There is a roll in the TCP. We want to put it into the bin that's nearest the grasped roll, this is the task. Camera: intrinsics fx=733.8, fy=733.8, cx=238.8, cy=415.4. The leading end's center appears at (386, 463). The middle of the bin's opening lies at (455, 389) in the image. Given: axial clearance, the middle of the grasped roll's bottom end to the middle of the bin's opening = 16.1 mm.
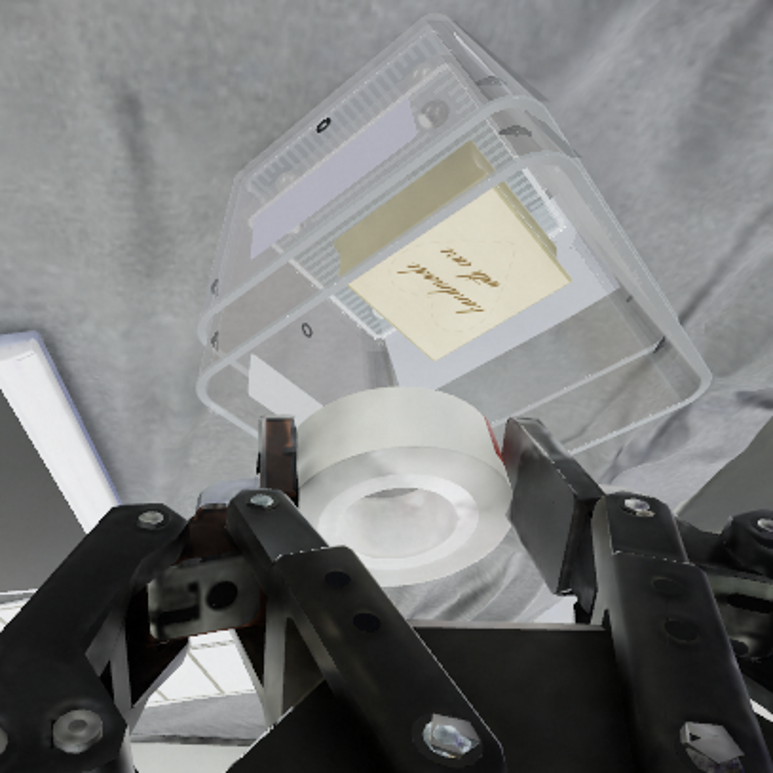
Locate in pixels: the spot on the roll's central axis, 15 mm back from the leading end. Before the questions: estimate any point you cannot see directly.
(395, 511)
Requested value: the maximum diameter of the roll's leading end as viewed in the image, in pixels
218 px
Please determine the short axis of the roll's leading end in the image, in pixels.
139 px
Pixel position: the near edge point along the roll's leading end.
(364, 389)
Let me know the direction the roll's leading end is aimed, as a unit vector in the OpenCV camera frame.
[0.01, -0.71, 0.71]
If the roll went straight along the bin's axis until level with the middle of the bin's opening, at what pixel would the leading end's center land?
(377, 414)
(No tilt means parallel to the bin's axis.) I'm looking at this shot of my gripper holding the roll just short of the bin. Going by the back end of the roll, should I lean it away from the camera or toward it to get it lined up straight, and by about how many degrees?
Away from the camera, 6°
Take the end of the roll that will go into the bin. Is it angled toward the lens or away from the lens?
Away from the lens
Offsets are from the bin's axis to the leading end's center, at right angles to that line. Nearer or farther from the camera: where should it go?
nearer
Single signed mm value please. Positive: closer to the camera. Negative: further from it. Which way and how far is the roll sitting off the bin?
-2.7
